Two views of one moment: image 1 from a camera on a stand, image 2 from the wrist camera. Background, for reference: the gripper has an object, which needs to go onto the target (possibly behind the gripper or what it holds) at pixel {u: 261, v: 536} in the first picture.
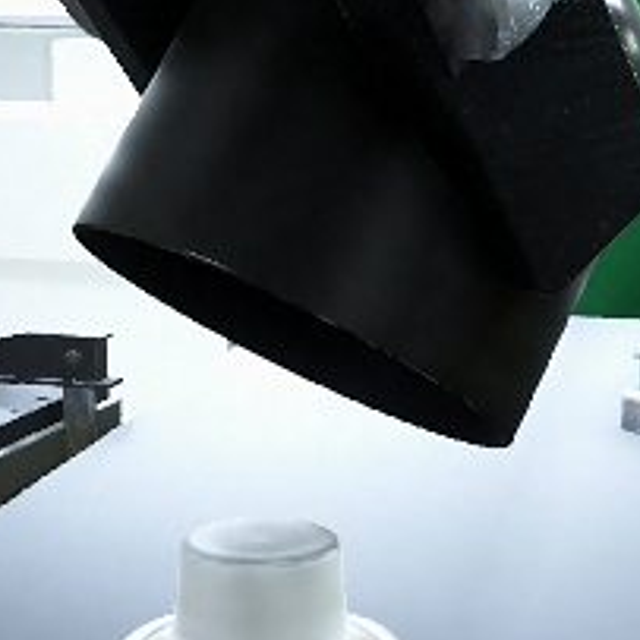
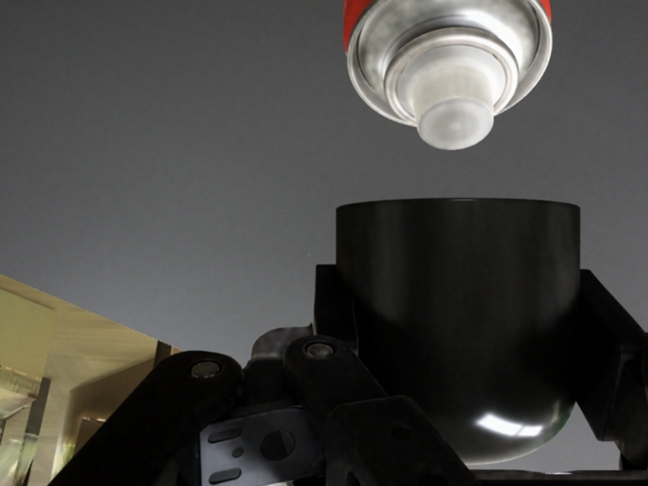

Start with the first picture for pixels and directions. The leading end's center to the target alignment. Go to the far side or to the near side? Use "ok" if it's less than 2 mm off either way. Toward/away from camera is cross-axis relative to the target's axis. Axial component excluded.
ok
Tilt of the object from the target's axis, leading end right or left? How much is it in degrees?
26° left
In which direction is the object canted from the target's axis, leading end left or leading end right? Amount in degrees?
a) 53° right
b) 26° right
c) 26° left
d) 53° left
c
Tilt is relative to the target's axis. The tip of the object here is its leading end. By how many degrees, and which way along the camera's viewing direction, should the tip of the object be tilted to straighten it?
19° away from the camera
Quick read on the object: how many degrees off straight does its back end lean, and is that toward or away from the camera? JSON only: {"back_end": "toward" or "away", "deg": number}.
{"back_end": "away", "deg": 19}
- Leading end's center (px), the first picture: (292, 342)
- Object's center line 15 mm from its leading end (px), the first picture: (353, 220)
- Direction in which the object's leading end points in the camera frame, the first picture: [-0.42, 0.89, -0.16]
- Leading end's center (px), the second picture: (454, 209)
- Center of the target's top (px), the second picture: (455, 127)
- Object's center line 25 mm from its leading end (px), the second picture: (454, 324)
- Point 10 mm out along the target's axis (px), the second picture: (458, 160)
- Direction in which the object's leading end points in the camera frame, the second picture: [0.01, -1.00, 0.04]
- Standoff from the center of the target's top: 21.7 mm
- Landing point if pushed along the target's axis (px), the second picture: (447, 135)
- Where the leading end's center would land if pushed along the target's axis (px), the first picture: (291, 535)
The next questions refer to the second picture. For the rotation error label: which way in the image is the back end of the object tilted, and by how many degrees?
Left, 6°
